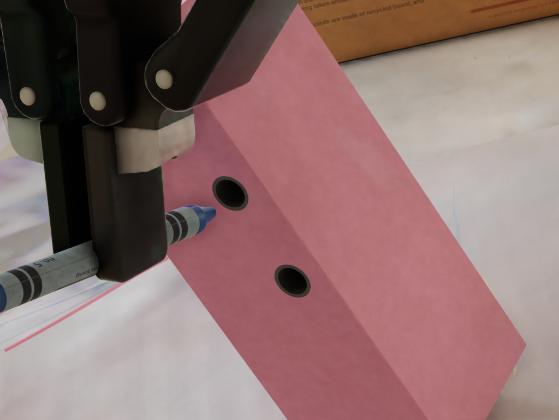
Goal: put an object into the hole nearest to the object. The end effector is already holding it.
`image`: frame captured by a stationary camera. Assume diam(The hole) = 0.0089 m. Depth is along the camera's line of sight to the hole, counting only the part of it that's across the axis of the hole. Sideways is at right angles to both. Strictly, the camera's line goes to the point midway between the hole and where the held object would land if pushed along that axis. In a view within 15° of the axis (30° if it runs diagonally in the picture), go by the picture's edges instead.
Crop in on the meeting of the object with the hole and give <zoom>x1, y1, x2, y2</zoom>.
<zoom>140, 150, 290, 300</zoom>
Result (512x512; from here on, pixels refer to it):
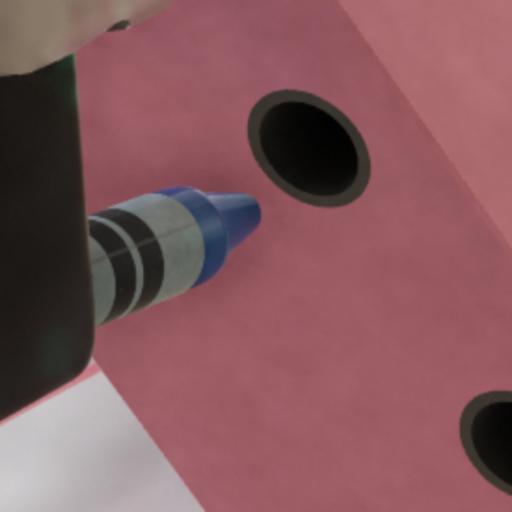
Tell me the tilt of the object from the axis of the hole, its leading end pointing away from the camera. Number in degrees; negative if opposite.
15
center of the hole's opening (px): x=308, y=149
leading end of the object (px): x=249, y=210
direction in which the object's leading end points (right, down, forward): [0.49, -0.20, 0.85]
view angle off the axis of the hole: 45°
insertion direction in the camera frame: [0.44, -0.54, 0.72]
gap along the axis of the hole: 9.4 mm
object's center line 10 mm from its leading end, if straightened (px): x=188, y=281
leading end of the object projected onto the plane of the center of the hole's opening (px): x=306, y=146
